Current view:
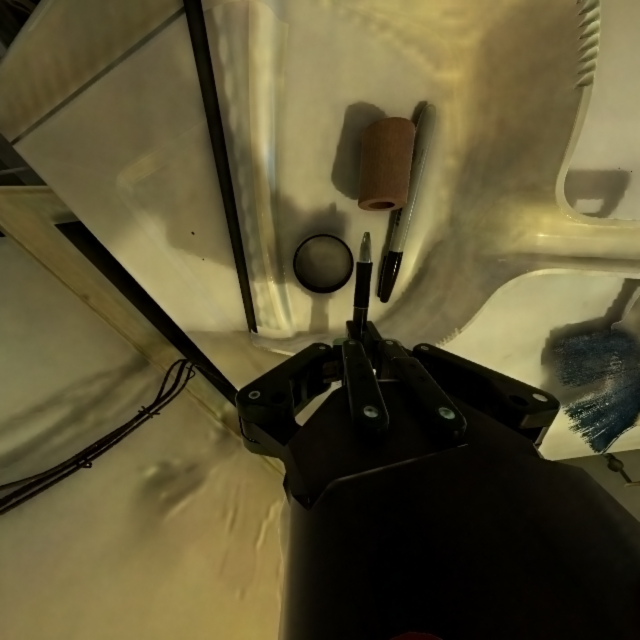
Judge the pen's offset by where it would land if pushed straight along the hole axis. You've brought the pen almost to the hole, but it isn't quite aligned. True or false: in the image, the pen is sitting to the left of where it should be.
True
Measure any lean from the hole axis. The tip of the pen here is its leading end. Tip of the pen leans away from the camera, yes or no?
No
